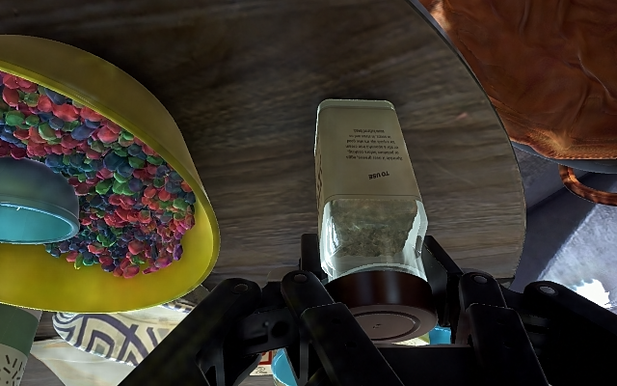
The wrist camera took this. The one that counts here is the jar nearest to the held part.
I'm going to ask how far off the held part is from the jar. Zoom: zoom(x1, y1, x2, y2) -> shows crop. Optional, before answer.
zoom(270, 206, 450, 386)
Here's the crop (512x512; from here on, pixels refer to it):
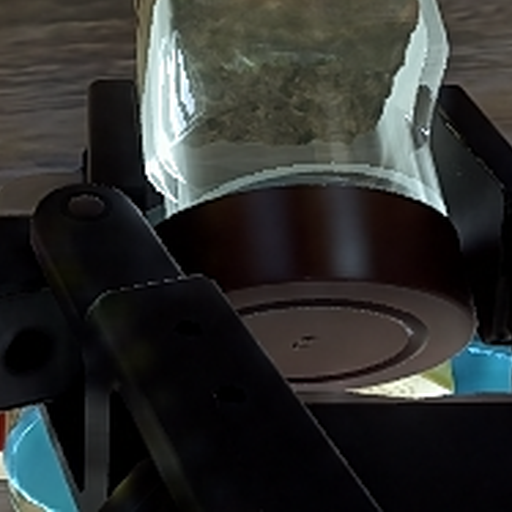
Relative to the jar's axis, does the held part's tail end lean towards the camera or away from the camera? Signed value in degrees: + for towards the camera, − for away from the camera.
-4
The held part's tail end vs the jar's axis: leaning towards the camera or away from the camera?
Away
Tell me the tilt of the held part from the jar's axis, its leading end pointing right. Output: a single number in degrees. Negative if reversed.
2
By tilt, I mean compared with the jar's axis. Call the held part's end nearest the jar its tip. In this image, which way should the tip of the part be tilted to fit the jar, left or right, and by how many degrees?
Left, 2 degrees
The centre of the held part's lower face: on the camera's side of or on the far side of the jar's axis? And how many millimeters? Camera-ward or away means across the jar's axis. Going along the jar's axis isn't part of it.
1 mm to the far side
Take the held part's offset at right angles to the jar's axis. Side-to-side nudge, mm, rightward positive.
2 mm
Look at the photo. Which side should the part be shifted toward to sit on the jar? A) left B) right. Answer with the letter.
B
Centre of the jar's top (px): [306, 238]
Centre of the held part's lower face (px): [294, 255]
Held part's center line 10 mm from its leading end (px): [302, 327]
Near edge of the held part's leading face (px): [281, 183]
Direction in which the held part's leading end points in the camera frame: [0.00, -0.78, 0.62]
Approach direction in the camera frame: [-0.02, -0.74, 0.68]
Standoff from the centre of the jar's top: 2 mm
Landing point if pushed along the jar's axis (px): [292, 242]
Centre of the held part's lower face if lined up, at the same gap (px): [308, 251]
